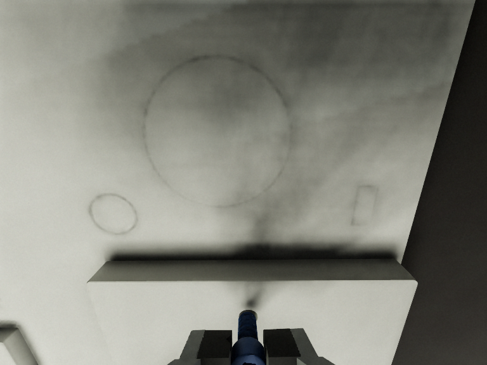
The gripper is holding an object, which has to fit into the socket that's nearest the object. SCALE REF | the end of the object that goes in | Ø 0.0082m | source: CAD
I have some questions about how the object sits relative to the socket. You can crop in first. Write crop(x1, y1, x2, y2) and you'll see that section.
crop(190, 255, 300, 365)
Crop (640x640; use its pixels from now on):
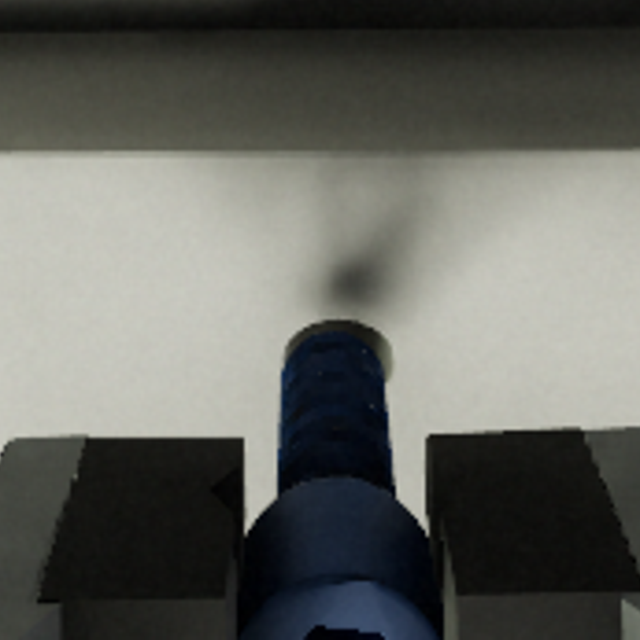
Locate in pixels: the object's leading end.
(332, 380)
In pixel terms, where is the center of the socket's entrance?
(339, 363)
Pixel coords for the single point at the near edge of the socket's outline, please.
(339, 322)
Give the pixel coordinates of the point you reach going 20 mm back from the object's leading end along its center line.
(334, 578)
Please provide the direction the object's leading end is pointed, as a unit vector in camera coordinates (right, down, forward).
[0.01, 0.06, 1.00]
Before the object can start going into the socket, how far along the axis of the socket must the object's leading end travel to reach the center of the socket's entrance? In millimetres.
4.5 mm
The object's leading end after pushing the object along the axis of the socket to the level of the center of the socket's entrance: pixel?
(332, 327)
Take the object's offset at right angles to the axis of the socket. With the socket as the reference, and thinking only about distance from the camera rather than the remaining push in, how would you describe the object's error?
Closer to the camera than the target
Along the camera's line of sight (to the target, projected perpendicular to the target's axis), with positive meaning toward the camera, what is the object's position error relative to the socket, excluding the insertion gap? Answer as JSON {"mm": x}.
{"mm": 4.0}
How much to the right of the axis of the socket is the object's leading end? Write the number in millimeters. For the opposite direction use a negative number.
-0.5
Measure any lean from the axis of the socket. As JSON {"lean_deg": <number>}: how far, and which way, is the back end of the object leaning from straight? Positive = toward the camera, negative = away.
{"lean_deg": 23}
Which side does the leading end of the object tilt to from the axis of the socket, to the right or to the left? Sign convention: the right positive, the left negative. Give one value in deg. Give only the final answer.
0
